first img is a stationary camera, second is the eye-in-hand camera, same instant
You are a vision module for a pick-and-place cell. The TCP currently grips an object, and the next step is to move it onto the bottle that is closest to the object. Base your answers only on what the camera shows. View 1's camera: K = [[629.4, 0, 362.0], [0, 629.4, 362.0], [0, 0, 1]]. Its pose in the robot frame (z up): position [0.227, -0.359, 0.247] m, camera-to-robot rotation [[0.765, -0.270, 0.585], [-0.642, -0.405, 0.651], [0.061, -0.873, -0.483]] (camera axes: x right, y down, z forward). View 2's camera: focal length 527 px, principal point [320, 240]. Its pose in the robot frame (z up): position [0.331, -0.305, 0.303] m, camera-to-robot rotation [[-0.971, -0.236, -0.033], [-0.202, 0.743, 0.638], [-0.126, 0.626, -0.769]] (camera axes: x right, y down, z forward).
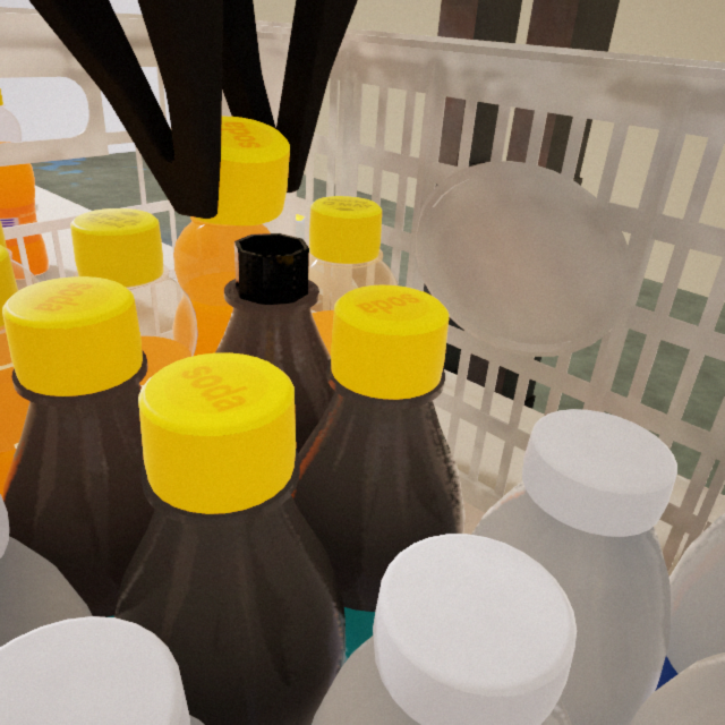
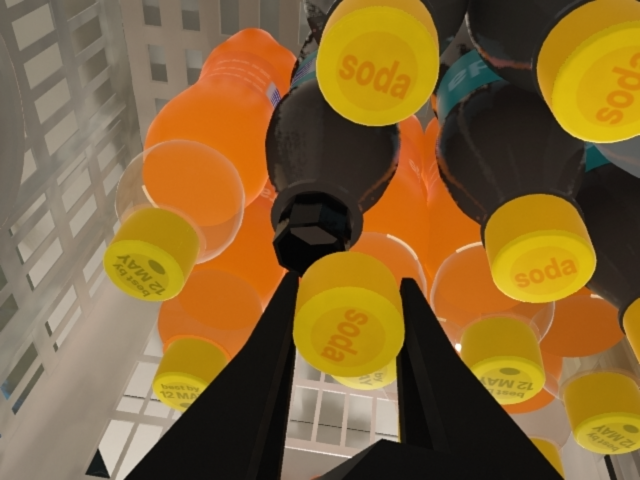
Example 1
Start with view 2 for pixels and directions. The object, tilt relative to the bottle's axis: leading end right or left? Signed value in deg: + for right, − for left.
-3

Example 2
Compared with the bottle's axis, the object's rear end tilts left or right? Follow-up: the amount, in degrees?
Right, 3°

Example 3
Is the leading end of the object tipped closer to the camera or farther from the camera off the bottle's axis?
Farther

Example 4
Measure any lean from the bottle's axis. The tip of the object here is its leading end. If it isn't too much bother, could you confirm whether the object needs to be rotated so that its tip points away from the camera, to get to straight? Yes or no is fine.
No

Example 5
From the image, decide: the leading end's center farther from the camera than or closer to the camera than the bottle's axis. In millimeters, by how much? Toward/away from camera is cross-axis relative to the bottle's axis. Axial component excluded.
0 mm
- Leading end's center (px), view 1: [234, 200]
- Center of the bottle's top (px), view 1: [271, 244]
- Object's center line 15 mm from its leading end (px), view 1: [237, 149]
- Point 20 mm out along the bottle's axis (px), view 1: [270, 178]
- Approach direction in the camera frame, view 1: [-0.06, 0.87, 0.48]
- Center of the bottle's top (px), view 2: [310, 252]
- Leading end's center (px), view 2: [348, 295]
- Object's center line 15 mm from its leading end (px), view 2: [348, 327]
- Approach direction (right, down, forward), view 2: [0.13, -0.63, 0.77]
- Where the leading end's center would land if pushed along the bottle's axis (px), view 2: [352, 259]
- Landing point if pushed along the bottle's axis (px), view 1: [236, 252]
